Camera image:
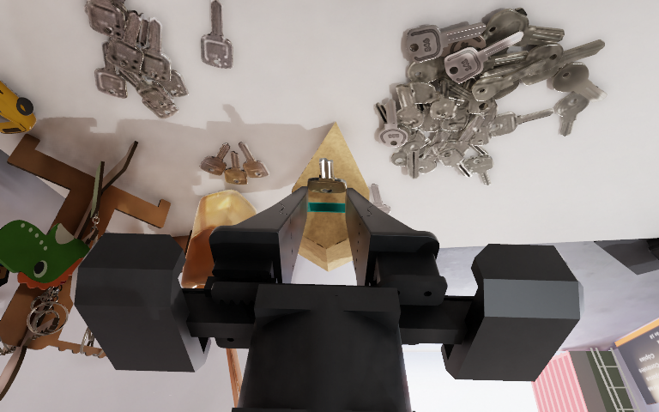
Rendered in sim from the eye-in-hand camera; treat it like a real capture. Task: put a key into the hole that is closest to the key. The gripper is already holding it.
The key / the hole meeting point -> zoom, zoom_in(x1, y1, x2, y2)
zoom_in(250, 80, 410, 240)
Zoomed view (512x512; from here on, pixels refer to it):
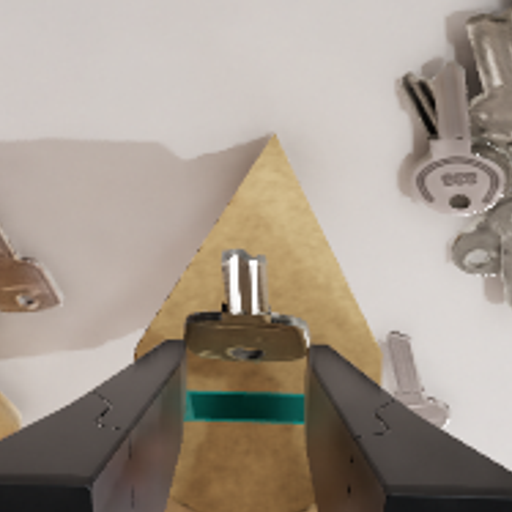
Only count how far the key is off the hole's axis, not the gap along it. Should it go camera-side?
No.
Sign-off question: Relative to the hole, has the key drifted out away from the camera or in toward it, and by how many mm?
In toward the camera, 2 mm
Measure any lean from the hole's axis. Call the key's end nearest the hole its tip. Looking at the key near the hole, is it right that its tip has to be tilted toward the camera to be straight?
Yes
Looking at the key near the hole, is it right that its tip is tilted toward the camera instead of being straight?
No
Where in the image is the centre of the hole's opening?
(253, 407)
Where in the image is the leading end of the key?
(248, 358)
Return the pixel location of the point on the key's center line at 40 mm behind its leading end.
(241, 272)
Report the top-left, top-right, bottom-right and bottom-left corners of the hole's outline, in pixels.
(188, 392), (320, 396), (319, 421), (185, 417)
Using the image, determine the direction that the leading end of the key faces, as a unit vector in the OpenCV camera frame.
[0.02, 0.31, 0.95]
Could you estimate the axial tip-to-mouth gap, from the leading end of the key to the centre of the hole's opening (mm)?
20 mm
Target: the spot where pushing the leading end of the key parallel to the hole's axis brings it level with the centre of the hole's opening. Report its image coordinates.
(253, 415)
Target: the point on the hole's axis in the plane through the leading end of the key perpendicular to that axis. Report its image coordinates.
(248, 349)
